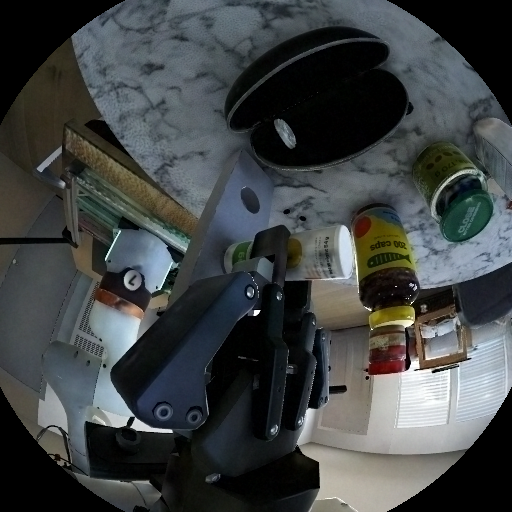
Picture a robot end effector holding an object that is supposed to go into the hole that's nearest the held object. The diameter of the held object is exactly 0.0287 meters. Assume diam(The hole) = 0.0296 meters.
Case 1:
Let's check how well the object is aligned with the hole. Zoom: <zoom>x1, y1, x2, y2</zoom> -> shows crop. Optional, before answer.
<zoom>170, 140, 370, 340</zoom>
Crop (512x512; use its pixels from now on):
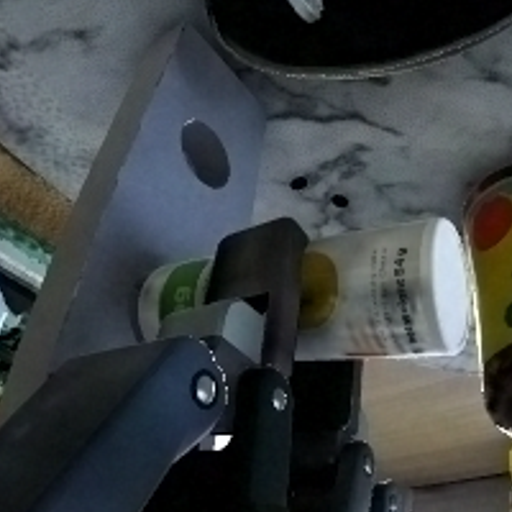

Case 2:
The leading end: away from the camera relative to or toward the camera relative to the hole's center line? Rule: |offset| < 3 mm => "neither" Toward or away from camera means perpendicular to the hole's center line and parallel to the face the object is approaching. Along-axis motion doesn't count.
neither

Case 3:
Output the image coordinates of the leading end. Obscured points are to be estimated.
[175, 312]

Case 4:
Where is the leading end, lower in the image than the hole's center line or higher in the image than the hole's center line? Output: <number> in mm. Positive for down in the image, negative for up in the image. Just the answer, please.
-0.4

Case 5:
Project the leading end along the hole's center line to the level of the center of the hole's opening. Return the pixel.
[161, 316]

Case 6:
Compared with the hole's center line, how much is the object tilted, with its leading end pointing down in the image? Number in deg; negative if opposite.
-7

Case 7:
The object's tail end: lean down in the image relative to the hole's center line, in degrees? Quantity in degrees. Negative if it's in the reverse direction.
7

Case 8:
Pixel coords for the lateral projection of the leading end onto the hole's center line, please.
[178, 312]

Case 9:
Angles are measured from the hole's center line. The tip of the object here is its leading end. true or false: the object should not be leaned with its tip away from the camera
true

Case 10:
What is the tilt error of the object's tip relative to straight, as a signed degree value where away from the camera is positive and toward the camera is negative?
+6°

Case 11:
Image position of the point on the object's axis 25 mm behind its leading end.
[239, 306]

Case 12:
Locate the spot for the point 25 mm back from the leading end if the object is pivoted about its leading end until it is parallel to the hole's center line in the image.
[242, 293]

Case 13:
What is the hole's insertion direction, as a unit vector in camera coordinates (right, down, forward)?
[-0.78, 0.22, 0.59]

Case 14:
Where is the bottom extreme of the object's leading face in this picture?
[184, 359]
